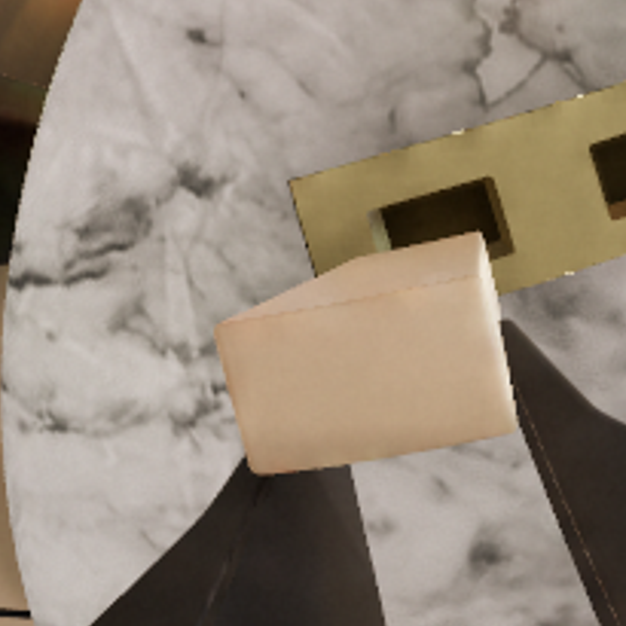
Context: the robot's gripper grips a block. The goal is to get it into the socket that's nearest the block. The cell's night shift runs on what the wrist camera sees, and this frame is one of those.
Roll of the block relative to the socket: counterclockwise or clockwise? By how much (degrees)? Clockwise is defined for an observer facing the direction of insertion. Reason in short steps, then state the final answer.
Across its leading end, its midline runs from (361, 296) to (490, 268)
Matched to the socket, that would run from (362, 300) to (489, 264)
So it's rolled about 3° clockwise
Answer: clockwise, 3°
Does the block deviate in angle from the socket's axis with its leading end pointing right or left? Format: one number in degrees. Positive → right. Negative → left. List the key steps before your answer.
Leading end at (425, 283)
50 mm back along its center line: (393, 332)
If it were straight, that would be at (418, 340)
The difference has a component of 24.8 px left
At about 8.32 px/mm, that's 24.8 / 8.32 = 3.0 mm
Its back end leans asin(3.0 / 50) = 3° that way, so its leading end points right
Answer: +3
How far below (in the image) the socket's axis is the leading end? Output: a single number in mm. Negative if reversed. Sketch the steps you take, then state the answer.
Leading end at (425, 283), socket at (440, 232)
Gap along the axis ≈ 9.5 mm
Pushed straight in, it lands at (426, 276)
Its miss has a component of 44.0 px down in the image
Scale that way ≈ 4.91 px/mm
Offset = 44.0 / 4.91 = 9.0 mm
Answer: +9.0
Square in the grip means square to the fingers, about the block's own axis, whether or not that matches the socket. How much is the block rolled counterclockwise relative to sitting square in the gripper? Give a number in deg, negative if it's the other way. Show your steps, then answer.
Across its leading end, its midline runs from (361, 296) to (490, 268)
Square in the fingers, that would run from (363, 303) to (488, 262)
So it's rolled about 6° clockwise
Answer: -6
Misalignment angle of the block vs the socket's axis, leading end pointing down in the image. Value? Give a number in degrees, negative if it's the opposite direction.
+1
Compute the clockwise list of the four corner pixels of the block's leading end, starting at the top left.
(352, 258), (481, 230), (499, 306), (370, 334)
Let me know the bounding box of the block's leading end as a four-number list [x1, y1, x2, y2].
[352, 230, 499, 334]
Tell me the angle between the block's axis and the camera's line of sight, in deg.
8°
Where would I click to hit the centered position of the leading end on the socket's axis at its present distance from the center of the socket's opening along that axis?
(441, 236)
